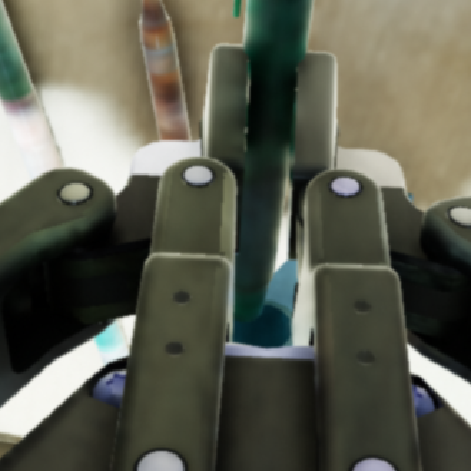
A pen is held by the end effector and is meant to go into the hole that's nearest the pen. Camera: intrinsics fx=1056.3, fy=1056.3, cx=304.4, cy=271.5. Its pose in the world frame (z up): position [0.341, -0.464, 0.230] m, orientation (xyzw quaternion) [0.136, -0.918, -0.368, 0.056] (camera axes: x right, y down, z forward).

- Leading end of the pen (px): (244, 308)
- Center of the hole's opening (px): (256, 329)
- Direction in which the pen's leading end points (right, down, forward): [-0.12, 0.66, 0.74]
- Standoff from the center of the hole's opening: 3.5 mm
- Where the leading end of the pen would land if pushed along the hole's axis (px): (245, 318)
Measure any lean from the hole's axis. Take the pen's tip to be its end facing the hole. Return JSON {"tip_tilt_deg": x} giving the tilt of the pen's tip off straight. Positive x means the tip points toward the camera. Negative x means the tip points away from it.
{"tip_tilt_deg": -5.7}
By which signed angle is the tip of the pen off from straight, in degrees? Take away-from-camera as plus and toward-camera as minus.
+5.7°
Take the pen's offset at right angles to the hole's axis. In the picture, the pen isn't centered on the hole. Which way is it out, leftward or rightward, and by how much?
Leftward, 2.4 mm
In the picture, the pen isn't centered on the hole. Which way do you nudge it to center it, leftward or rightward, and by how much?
Rightward, 2.4 mm
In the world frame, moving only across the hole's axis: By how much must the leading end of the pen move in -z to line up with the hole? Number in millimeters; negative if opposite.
-3.8
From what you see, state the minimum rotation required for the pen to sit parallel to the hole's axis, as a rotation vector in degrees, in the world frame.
[5, 2, 9]
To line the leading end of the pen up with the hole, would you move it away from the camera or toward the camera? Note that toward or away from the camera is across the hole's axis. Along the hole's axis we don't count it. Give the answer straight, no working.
Toward
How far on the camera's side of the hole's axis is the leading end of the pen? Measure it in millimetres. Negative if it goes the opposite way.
-4.1
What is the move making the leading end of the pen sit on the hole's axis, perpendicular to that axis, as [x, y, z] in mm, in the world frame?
[-2.6, -0.9, 3.8]
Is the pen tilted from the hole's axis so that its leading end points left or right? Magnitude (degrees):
8.0° left
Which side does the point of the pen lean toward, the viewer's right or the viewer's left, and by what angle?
The viewer's left, 8.0°
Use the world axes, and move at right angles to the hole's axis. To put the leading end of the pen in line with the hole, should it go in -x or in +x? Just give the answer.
-x
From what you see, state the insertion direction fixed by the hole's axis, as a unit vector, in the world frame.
[-0.32, 0.95, 0.00]
